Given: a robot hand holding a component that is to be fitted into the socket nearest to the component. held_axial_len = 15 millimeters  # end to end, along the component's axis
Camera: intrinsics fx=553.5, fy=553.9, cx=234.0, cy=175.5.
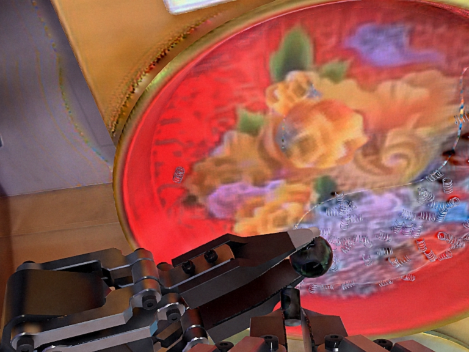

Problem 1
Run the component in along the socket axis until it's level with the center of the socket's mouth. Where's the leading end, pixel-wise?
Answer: (289, 282)
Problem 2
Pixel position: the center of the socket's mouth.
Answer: (312, 269)
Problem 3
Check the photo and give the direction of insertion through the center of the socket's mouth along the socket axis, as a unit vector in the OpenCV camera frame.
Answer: [0.03, -0.67, 0.74]
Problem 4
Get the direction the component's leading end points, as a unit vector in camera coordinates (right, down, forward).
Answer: [0.00, -0.84, 0.55]
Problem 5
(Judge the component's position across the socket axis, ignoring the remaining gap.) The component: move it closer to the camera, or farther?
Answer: Closer
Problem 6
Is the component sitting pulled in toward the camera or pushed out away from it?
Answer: Pushed out away from the camera, 8.3 mm.
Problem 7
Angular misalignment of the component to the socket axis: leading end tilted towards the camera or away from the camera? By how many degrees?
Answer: Towards, 15°
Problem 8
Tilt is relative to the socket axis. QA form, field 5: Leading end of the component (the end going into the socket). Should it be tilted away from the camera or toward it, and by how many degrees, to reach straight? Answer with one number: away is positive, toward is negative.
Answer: 15°
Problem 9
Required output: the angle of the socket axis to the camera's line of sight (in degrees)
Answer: 52°
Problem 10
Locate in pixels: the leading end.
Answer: (289, 286)
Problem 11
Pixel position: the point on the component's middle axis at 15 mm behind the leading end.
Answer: (291, 322)
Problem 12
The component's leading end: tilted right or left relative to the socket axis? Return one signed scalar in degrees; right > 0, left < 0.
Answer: 0
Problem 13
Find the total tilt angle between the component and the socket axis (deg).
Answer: 15°
